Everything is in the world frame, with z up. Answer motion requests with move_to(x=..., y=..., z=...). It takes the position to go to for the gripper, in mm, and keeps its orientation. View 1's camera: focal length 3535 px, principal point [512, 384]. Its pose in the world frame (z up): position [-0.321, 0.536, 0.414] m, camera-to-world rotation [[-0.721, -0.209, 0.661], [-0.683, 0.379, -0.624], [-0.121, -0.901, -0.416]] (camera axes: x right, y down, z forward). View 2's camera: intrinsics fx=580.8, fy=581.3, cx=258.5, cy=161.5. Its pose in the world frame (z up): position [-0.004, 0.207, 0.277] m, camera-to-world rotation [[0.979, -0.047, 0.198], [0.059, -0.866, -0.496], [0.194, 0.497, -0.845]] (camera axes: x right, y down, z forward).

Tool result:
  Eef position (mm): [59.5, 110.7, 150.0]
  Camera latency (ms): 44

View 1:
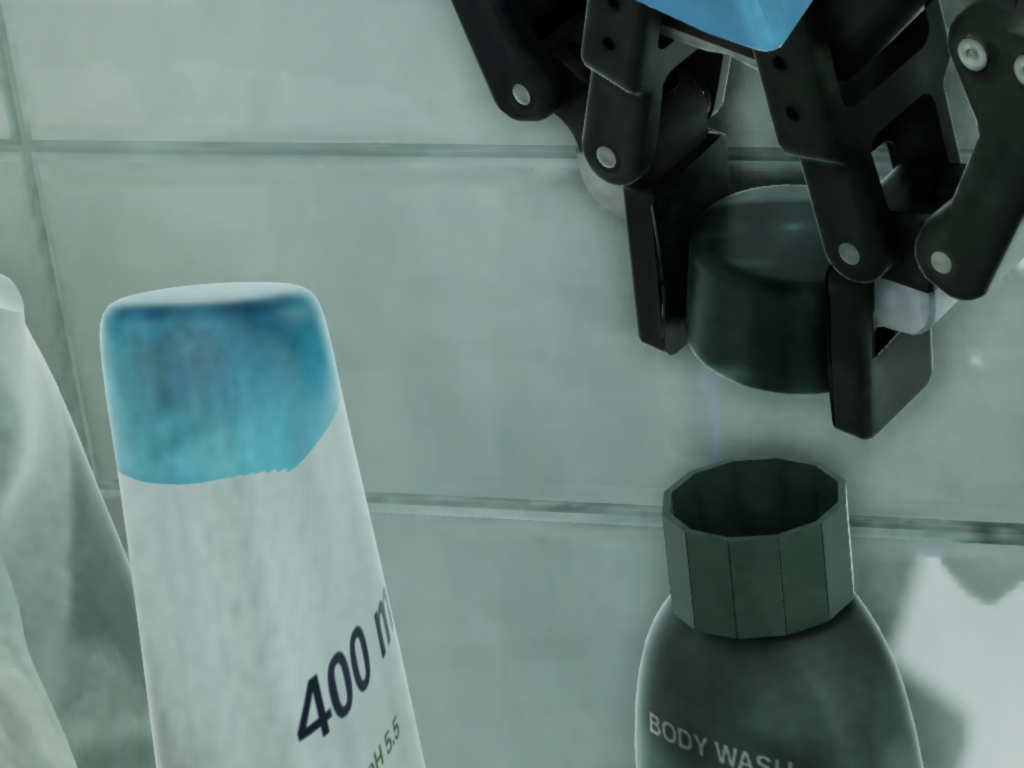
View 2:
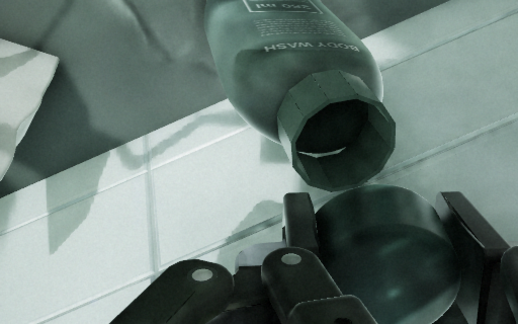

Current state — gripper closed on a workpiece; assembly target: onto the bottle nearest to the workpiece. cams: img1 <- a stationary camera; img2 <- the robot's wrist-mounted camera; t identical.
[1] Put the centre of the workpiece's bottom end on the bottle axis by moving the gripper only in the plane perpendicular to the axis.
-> move_to(x=55.9, y=128.3, z=150.0)
